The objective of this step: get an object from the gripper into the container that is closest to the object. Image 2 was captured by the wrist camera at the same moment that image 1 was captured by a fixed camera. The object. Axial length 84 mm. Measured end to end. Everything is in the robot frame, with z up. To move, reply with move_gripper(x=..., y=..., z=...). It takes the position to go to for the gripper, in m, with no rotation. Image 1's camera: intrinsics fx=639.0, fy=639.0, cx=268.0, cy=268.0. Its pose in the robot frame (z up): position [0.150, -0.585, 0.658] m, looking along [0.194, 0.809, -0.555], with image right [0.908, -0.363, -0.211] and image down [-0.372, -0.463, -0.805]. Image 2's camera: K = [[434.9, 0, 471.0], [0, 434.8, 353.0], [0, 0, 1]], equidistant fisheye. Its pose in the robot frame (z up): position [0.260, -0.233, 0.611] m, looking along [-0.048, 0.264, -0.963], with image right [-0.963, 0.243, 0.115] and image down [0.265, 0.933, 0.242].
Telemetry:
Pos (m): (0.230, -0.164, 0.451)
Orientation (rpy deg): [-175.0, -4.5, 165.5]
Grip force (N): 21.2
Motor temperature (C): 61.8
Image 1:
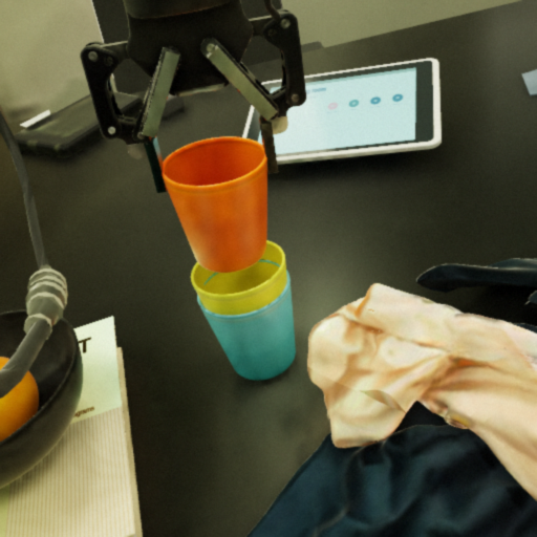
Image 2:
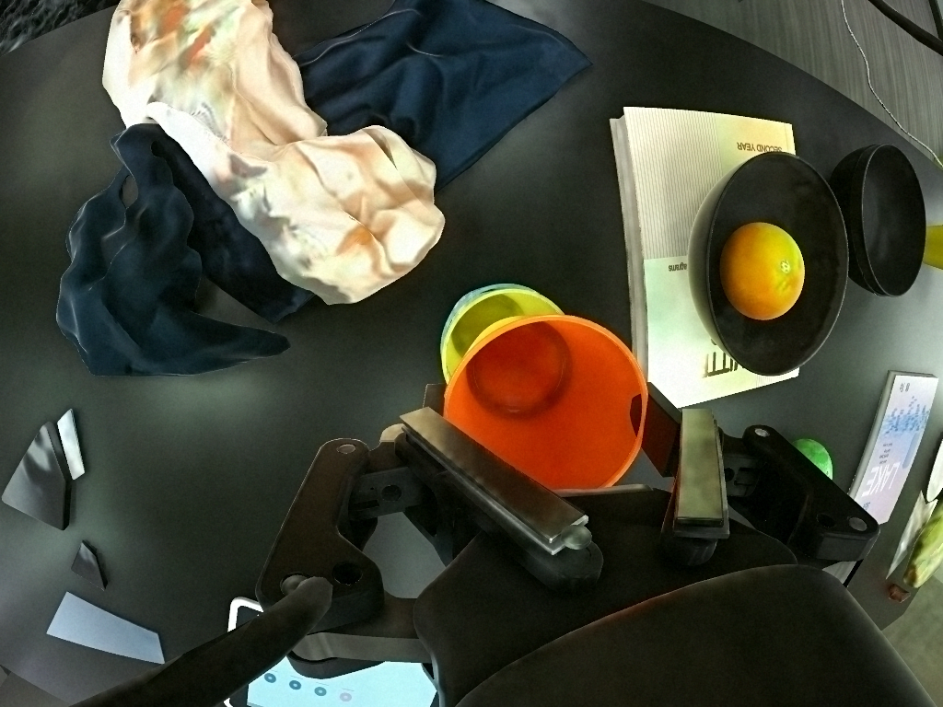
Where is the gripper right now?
(0.230, -0.164, 0.451)
